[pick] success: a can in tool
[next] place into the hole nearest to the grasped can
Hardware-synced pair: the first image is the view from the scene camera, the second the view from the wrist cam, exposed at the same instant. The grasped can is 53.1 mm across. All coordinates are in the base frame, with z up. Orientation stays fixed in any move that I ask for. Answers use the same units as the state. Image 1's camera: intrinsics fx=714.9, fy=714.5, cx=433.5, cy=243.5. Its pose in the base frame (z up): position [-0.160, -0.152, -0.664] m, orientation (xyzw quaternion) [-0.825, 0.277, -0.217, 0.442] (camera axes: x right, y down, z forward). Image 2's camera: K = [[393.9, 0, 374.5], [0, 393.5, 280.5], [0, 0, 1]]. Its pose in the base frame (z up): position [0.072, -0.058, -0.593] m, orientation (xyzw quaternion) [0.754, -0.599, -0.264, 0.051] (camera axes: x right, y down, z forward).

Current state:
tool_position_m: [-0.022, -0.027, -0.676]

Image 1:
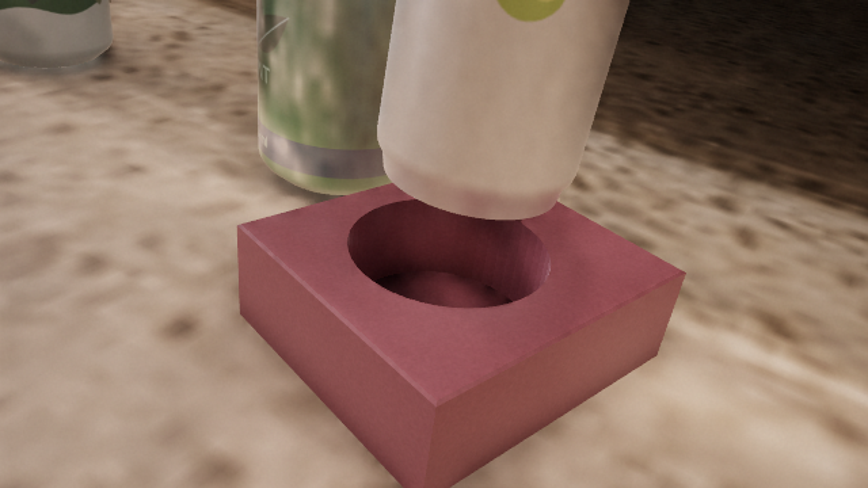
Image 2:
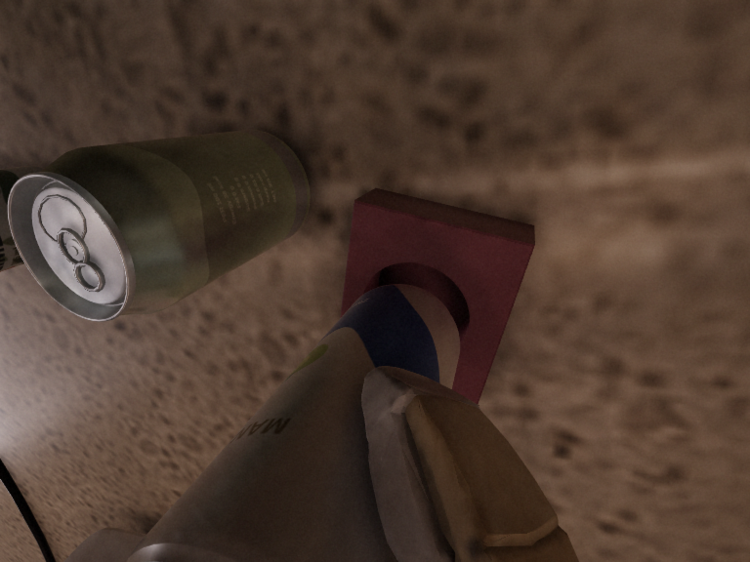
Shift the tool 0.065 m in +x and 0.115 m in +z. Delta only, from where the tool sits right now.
[0.065, 0.000, 0.115]
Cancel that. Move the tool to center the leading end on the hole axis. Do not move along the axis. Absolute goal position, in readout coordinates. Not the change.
[-0.025, -0.026, -0.676]
